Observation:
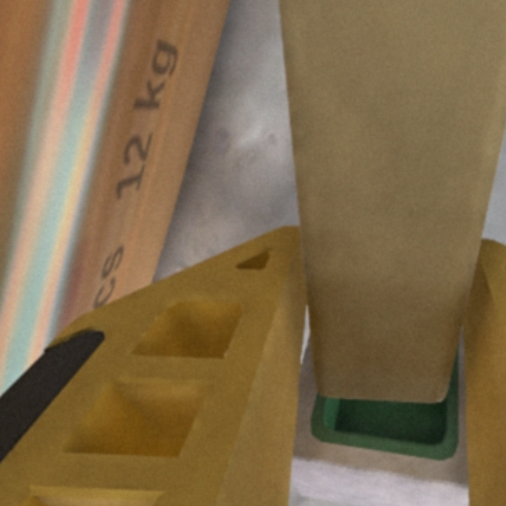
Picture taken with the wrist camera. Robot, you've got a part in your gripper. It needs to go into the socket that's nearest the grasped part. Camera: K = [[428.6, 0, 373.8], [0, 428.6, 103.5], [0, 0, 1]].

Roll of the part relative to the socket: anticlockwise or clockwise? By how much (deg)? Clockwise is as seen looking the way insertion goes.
anticlockwise, 7°

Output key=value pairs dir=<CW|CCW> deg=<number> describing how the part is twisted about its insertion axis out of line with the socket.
dir=CCW deg=7

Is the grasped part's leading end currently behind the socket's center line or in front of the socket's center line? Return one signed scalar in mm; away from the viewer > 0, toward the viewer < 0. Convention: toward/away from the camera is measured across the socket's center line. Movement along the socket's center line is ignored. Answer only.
-2

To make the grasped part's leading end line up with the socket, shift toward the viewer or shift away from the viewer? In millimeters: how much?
away, 2 mm

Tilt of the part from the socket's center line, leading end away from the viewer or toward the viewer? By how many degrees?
toward, 1°

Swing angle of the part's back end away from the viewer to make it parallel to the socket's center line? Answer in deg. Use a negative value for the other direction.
-1

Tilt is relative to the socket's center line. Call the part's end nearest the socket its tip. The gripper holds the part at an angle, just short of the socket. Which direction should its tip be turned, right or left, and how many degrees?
Right, 8 degrees

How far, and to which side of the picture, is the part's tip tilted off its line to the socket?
8° to the left

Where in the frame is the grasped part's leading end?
(381, 344)

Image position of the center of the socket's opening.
(388, 373)

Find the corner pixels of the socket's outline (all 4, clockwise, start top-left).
(344, 316), (448, 326), (446, 447), (319, 428)

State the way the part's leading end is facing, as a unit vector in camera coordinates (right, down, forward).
[-0.02, 0.85, 0.52]

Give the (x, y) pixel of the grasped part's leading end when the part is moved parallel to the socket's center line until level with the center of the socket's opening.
(389, 384)

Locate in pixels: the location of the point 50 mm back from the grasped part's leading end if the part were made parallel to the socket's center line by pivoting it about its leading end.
(349, 176)

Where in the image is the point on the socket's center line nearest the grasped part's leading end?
(381, 333)
